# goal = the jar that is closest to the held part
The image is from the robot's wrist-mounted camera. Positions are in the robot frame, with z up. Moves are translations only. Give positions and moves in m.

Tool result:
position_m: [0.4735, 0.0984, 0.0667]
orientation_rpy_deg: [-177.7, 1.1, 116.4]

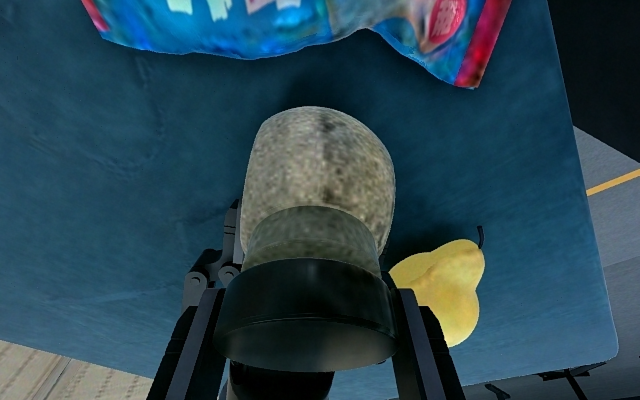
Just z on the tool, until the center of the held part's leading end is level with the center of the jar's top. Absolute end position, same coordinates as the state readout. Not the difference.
[0.4735, 0.0984, 0.0618]
